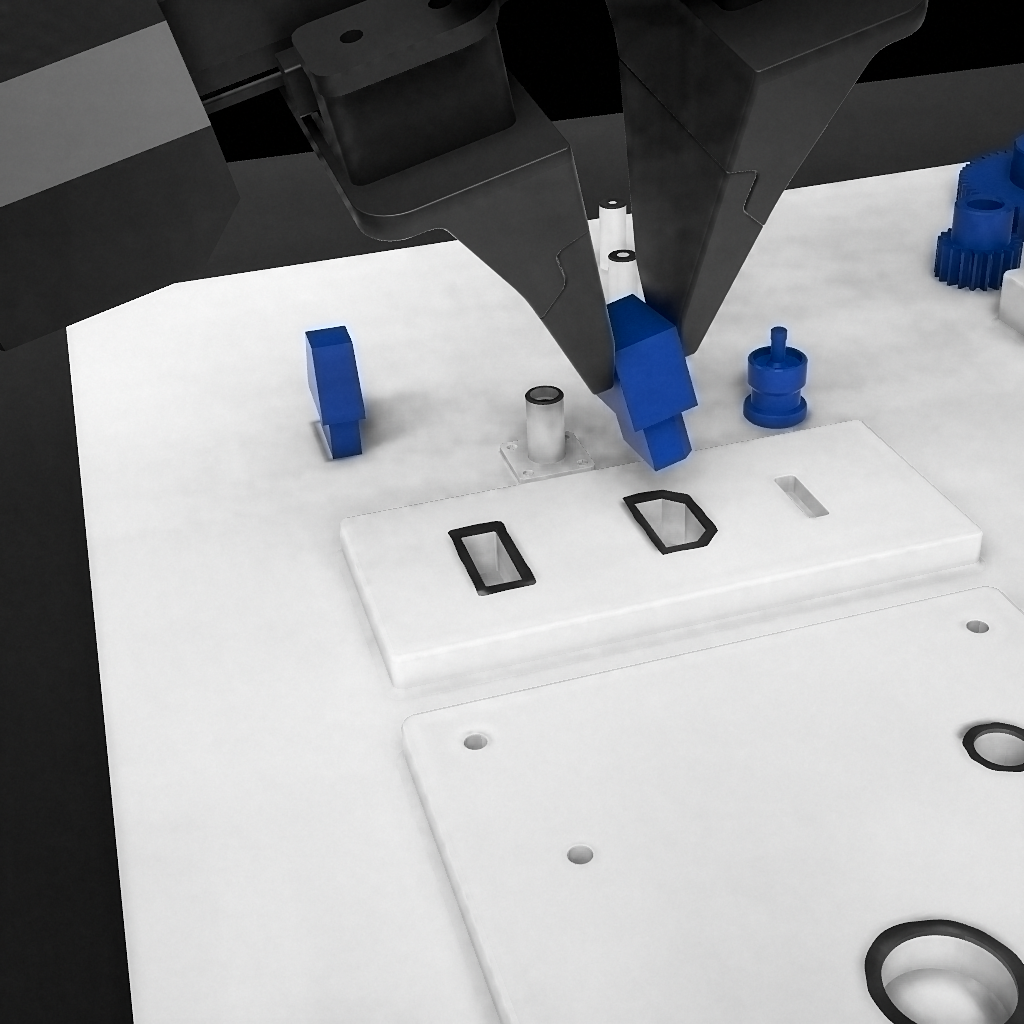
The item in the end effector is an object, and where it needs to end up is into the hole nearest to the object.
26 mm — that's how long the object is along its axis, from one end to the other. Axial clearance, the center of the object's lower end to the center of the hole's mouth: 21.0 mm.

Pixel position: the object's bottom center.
x=659, y=446

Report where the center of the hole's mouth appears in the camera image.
x=672, y=518

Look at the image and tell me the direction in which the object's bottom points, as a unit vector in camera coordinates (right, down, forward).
[0.30, 0.83, 0.47]

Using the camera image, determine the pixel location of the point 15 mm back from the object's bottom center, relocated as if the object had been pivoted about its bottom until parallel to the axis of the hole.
x=659, y=373

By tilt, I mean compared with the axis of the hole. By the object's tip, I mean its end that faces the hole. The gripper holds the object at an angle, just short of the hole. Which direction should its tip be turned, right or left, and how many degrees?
Left, 15 degrees

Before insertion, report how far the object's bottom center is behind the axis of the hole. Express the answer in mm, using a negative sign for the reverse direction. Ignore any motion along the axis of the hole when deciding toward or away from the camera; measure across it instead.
-8.6

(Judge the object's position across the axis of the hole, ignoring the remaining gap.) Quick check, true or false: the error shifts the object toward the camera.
True

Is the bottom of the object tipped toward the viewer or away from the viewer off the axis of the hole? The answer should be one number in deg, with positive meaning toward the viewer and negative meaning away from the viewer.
0

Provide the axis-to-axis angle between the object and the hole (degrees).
15
